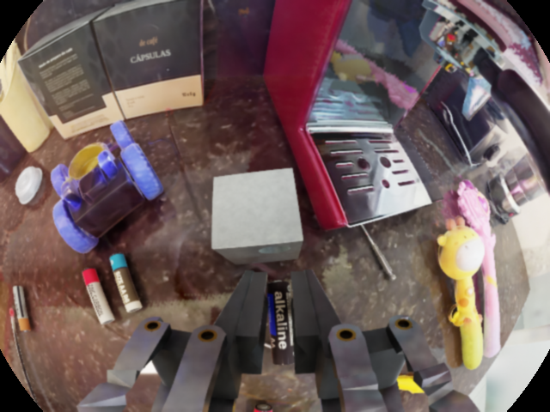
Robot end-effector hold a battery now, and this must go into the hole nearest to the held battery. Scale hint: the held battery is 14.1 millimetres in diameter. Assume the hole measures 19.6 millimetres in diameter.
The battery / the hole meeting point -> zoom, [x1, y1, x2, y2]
[180, 210, 360, 390]
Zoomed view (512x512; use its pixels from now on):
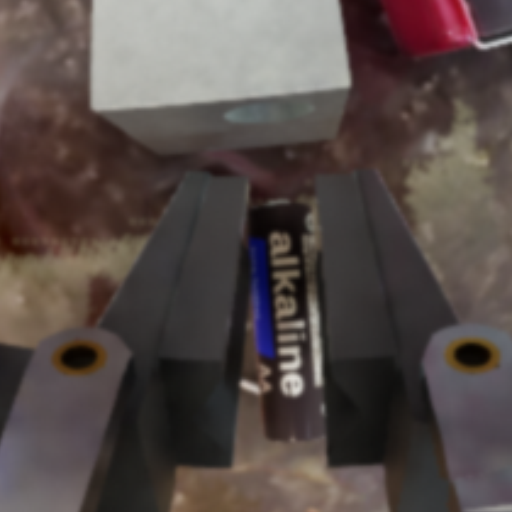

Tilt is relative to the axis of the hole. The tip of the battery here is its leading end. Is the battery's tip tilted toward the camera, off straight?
No.

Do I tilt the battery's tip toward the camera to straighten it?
Yes.

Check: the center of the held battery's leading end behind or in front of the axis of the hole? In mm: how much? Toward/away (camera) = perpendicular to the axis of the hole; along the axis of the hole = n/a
Can't tell exactly from this view: somewhere between 6 mm in front and 5 mm behind. A closer look or another angle would help.

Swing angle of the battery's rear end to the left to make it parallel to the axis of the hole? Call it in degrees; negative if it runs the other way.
-1
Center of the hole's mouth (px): (269, 113)
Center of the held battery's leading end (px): (278, 202)
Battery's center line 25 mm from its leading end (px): (288, 319)
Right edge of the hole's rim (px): (313, 108)
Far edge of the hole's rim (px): (270, 122)
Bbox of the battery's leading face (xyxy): [246, 196, 310, 207]
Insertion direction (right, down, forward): [-0.09, -0.91, 0.42]
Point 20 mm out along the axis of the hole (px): (278, 204)
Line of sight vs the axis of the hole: 77°
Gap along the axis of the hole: 20 mm
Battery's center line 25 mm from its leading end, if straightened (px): (290, 318)
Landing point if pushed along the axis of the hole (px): (270, 112)
